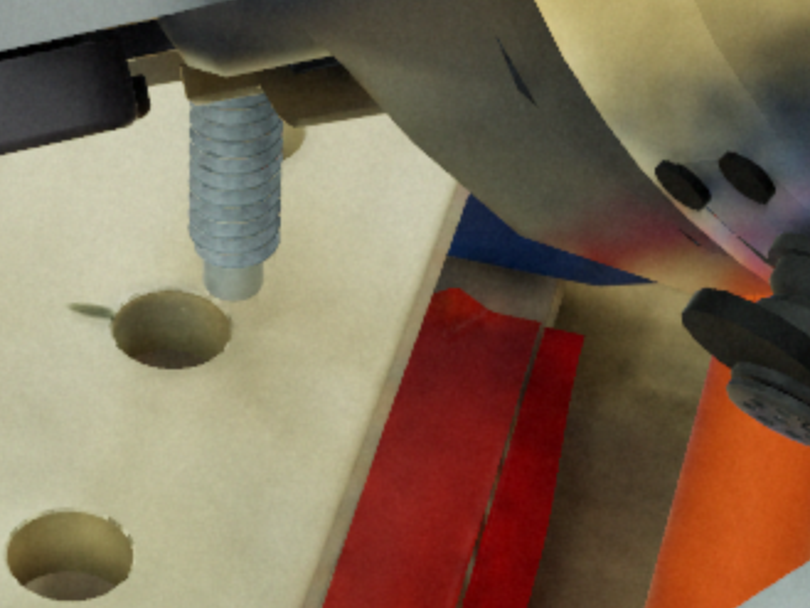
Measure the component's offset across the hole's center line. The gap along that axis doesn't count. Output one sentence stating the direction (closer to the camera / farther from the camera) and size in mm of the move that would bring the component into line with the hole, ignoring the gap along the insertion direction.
Move it 1.5 mm closer to the camera.
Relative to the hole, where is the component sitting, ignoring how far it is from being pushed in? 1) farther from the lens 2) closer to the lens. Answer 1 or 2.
1
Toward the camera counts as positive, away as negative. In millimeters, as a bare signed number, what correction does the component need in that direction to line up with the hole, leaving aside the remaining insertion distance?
1.5
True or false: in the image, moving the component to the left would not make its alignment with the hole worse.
True
